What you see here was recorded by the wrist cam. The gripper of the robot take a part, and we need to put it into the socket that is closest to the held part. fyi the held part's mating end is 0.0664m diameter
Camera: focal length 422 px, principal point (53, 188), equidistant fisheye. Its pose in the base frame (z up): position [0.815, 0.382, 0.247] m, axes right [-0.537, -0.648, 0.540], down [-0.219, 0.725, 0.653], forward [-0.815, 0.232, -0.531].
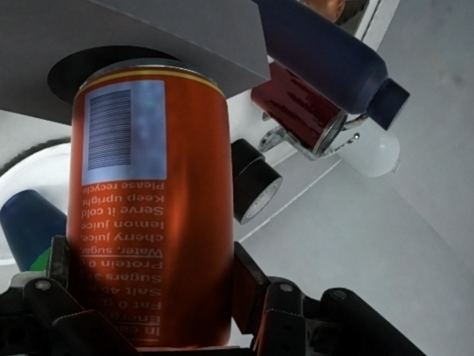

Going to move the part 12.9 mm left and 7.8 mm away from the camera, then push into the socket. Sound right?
Yes. It's already straight, so go ahead.

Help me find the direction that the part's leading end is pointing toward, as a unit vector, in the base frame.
[0.01, -0.70, -0.71]

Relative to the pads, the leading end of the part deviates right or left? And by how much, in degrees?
0°

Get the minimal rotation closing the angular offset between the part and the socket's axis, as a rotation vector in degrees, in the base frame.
[0, 0, 0]

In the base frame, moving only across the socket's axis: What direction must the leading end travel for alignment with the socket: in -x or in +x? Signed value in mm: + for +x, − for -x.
-2.3

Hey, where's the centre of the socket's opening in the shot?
(120, 84)

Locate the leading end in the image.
(149, 86)

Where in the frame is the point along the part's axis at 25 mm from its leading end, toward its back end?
(150, 141)

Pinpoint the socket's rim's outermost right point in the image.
(194, 85)

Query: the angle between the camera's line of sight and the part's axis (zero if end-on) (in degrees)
64

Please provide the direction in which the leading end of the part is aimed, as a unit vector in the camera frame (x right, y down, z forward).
[0.07, -0.98, 0.21]

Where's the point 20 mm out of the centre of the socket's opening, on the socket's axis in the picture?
(120, 125)

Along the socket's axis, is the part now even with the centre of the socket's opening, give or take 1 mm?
No

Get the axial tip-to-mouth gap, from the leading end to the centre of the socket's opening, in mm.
4.9

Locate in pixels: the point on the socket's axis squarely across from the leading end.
(120, 94)

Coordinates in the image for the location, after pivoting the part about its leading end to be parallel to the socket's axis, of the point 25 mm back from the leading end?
(150, 141)

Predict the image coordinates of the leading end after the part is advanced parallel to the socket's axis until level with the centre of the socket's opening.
(149, 77)

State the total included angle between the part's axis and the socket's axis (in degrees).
1
